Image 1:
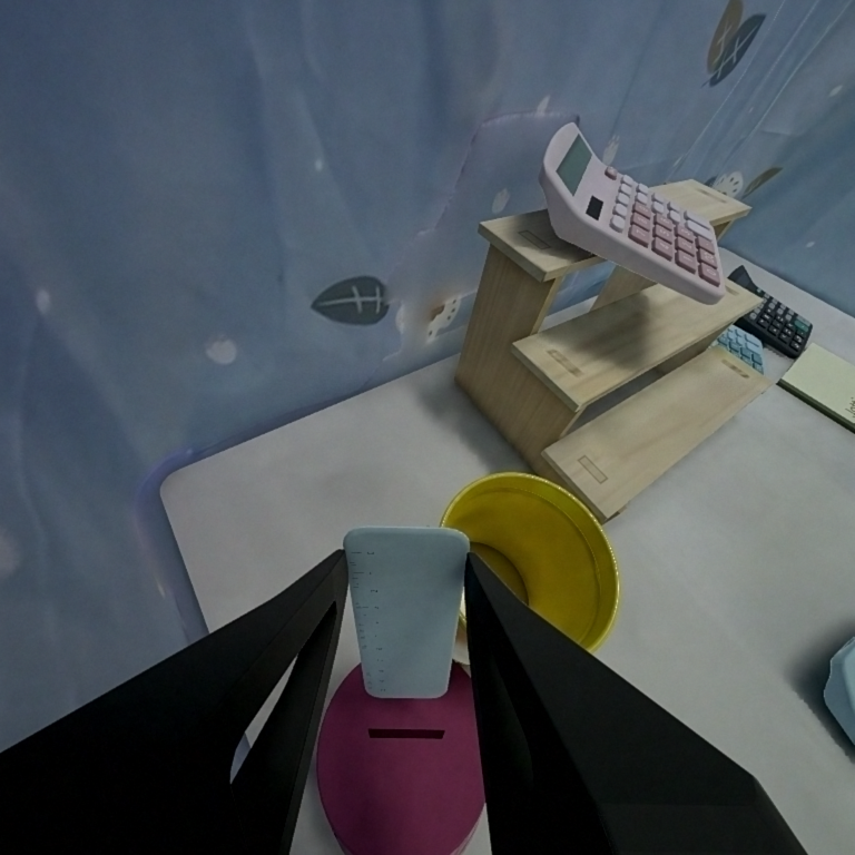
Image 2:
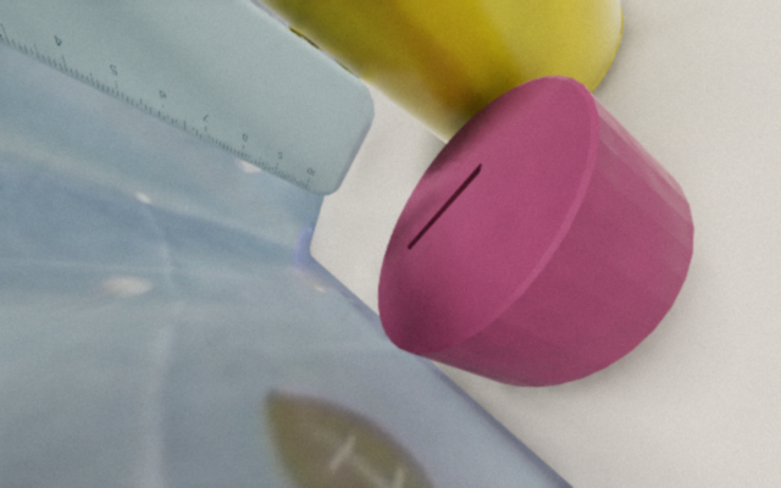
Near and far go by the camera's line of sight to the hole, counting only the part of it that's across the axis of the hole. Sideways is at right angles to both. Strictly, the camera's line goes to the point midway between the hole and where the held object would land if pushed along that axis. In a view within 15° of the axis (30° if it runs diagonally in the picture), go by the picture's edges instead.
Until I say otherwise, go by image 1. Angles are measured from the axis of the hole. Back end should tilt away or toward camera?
away
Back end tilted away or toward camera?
toward
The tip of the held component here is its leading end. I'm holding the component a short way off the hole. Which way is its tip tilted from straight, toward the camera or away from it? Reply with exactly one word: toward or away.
away
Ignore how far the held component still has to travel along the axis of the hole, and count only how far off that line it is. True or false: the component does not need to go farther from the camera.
True
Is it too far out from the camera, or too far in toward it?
Too far out from the camera, 3.0 mm.
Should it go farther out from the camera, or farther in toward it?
Farther in toward the camera, 3.0 mm.
